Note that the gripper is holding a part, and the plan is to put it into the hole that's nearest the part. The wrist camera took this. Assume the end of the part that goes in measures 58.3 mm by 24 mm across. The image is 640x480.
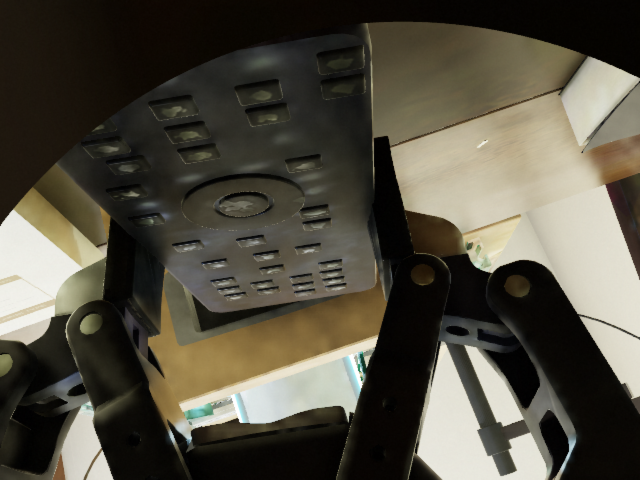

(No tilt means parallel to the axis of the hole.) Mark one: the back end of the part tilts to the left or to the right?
left

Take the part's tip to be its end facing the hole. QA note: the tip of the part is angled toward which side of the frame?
Right

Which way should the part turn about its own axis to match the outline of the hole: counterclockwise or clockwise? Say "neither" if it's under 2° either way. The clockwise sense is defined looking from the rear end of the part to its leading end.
counterclockwise

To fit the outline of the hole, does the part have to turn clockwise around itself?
no

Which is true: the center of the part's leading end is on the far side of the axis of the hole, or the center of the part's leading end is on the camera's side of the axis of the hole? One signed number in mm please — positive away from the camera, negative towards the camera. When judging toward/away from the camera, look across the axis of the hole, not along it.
-5

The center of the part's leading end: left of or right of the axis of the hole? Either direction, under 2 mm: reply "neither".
right

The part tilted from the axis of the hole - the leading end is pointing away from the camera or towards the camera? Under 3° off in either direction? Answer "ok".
ok

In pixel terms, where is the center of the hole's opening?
(264, 278)

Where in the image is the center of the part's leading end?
(290, 273)

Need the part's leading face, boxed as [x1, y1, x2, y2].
[213, 232, 371, 314]

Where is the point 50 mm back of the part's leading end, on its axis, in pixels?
(266, 218)

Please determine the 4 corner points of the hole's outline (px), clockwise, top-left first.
(179, 273), (329, 224), (351, 284), (196, 335)

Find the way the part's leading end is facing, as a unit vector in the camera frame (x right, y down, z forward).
[0.09, 0.35, 0.93]

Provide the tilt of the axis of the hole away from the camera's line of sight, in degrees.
18°

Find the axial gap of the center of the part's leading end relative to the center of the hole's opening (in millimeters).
10 mm

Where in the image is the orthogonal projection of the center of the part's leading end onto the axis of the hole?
(261, 270)

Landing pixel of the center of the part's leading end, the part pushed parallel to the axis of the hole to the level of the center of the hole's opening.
(292, 281)
